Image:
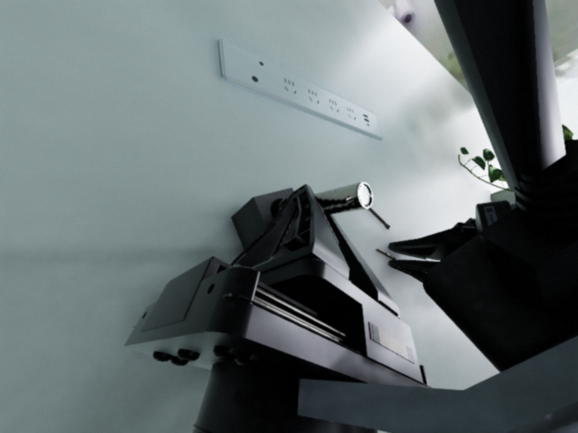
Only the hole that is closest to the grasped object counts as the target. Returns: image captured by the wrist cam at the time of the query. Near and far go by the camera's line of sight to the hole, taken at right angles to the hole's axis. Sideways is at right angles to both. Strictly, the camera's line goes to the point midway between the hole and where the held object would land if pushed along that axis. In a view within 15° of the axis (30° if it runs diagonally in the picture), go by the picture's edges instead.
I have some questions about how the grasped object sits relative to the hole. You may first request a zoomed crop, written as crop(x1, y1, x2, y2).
crop(250, 130, 370, 250)
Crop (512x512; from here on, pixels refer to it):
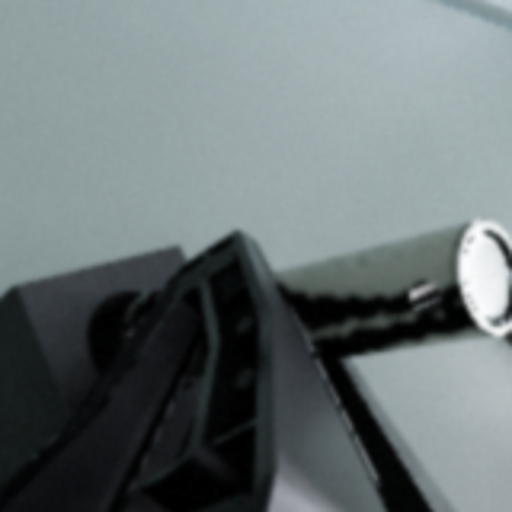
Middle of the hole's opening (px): (140, 346)
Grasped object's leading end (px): (159, 343)
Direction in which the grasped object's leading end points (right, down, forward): [-0.62, 0.10, 0.78]
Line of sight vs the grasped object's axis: 39°
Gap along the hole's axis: 2.8 mm

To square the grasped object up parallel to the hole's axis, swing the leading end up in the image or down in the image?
Down

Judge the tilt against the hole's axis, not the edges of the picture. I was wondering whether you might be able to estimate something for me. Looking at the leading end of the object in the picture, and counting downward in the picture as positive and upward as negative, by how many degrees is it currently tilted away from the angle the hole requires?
-12°

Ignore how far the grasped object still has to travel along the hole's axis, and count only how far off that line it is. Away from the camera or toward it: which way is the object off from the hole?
away

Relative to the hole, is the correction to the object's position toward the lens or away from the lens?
Toward the lens
